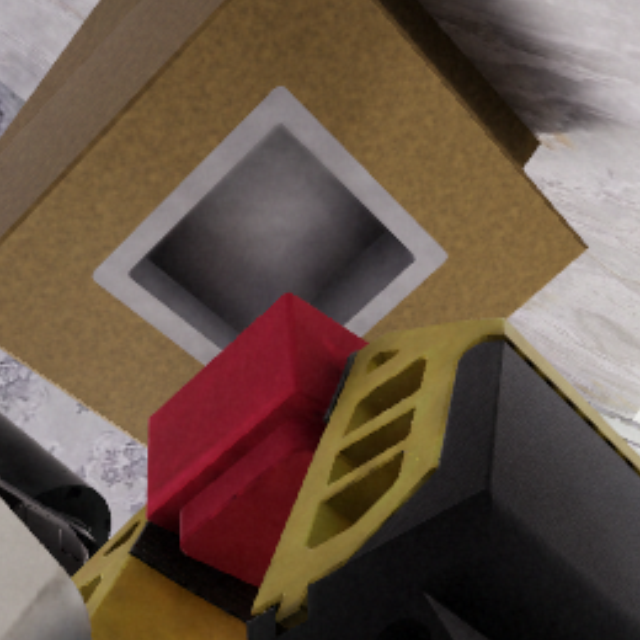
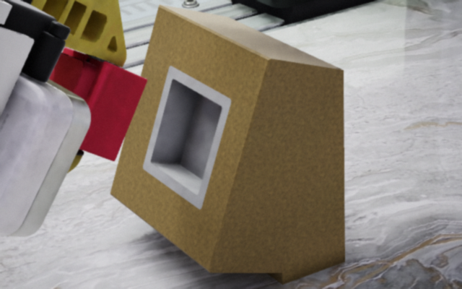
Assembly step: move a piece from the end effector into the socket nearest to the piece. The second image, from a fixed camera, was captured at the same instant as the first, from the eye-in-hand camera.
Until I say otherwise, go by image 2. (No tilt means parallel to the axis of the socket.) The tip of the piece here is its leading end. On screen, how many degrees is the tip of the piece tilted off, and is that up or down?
13.3°, down

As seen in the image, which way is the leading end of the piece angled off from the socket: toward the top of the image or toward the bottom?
bottom

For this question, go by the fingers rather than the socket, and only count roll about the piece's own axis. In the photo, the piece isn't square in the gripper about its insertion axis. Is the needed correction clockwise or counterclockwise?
Clockwise

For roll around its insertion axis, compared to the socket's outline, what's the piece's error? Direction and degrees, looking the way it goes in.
Counterclockwise 6.6°

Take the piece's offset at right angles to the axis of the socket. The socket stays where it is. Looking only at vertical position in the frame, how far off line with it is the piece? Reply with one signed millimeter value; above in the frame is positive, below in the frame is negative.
+6 mm

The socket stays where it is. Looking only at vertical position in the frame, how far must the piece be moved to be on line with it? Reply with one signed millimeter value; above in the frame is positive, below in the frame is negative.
-6 mm

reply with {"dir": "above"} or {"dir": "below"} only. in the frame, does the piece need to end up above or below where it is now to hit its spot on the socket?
{"dir": "below"}
